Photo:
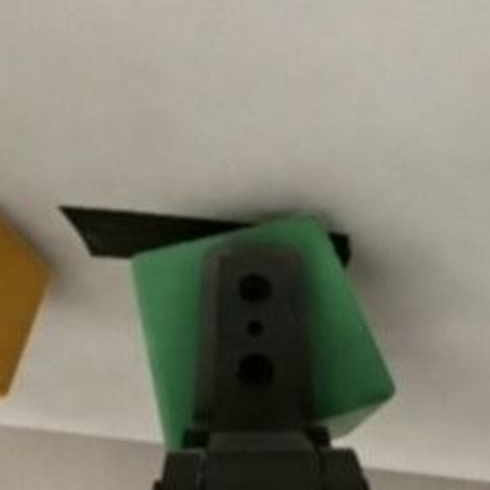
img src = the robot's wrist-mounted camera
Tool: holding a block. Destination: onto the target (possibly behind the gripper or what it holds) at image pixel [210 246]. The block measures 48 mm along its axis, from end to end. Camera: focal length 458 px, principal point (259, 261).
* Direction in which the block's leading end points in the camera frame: [-0.29, -0.83, 0.47]
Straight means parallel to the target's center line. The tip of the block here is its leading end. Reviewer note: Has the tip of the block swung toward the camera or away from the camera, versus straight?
The tip has swung 4° away from the camera.
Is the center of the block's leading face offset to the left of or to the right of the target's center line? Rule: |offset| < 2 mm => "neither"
Right
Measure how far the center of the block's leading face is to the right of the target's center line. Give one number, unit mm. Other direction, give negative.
+6.8
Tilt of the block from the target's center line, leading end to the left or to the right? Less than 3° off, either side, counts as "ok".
Left
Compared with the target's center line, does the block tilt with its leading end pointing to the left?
Yes
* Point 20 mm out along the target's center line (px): (199, 305)
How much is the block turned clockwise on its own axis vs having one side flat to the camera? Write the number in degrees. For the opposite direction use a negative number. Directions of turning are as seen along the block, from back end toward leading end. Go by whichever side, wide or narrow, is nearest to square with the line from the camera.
+7
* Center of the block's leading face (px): (228, 276)
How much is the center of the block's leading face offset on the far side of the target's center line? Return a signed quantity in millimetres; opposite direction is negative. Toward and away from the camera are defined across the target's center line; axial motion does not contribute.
-6.8
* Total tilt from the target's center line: 23°
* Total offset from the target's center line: 9.6 mm
